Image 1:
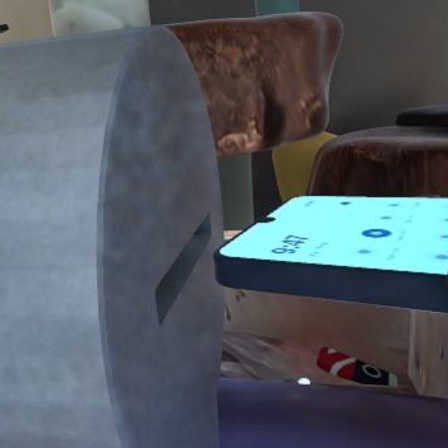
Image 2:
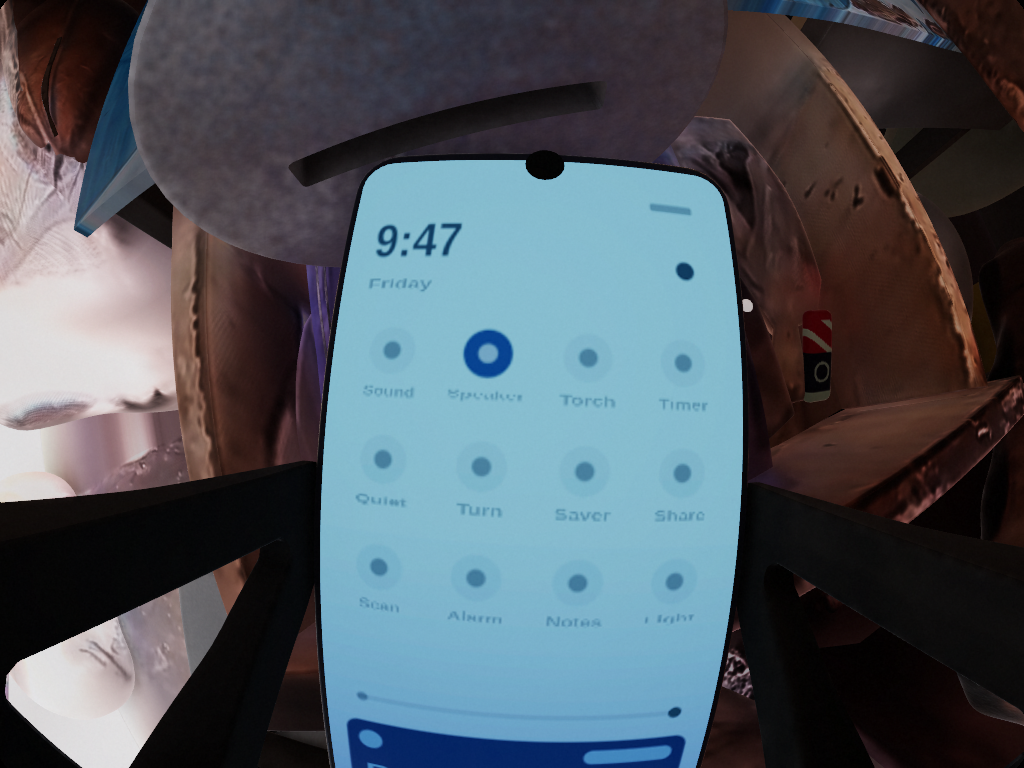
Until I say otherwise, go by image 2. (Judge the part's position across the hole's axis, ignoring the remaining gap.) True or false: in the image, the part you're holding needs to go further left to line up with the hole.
True
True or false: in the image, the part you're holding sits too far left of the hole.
False
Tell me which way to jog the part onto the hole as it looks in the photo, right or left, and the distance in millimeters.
Left, 16 millimeters
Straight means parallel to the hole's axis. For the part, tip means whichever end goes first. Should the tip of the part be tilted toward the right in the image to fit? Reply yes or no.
no
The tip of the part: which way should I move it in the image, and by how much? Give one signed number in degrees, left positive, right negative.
18°
